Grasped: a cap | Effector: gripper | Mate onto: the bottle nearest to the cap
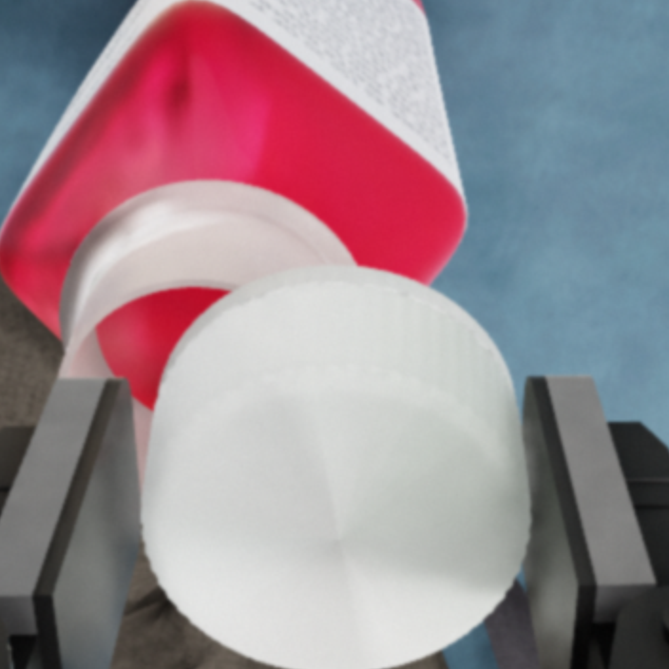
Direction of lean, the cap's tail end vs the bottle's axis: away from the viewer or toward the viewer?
away
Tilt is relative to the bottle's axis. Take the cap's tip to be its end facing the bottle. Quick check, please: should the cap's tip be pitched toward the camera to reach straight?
No
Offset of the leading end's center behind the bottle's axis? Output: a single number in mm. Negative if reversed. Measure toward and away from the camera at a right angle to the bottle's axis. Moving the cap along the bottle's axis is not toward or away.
-5
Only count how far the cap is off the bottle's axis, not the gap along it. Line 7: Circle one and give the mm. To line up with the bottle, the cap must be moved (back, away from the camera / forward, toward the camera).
Back, away from the camera, 5 mm
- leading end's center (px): (339, 422)
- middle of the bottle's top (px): (203, 411)
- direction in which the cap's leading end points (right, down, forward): [-0.08, -0.50, 0.86]
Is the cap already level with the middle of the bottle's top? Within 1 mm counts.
no
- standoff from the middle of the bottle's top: 8 mm
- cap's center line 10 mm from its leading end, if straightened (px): (338, 471)
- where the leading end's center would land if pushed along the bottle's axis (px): (340, 389)
